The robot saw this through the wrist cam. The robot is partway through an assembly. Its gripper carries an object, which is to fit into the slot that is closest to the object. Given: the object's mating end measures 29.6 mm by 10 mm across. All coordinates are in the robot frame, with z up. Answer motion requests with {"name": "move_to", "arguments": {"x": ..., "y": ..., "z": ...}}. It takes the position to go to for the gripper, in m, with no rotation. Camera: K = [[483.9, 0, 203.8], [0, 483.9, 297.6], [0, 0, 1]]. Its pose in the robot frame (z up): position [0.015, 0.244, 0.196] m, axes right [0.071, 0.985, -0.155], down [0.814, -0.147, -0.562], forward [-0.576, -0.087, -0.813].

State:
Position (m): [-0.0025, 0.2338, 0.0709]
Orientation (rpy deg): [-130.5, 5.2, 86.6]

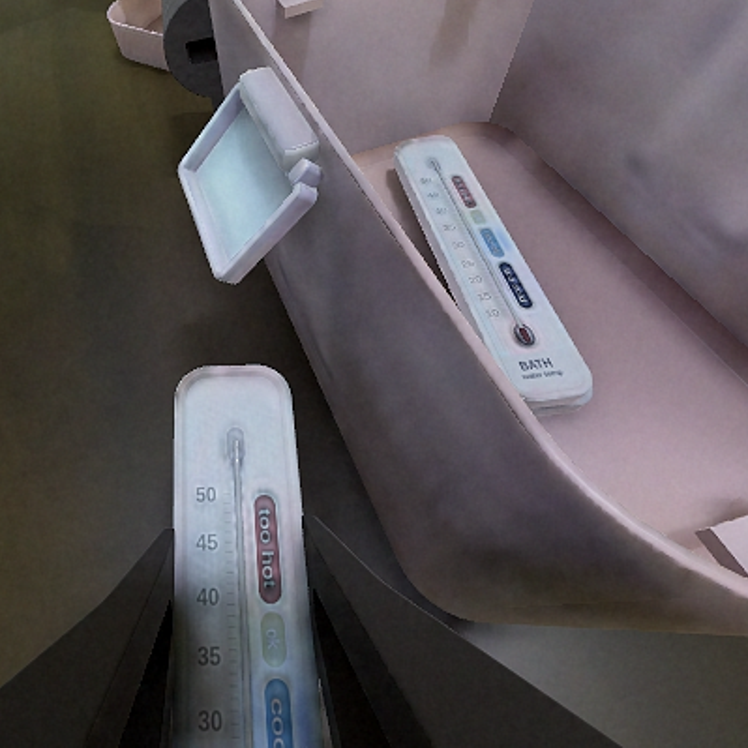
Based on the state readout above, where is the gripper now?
[-0.0025, 0.2338, 0.0709]
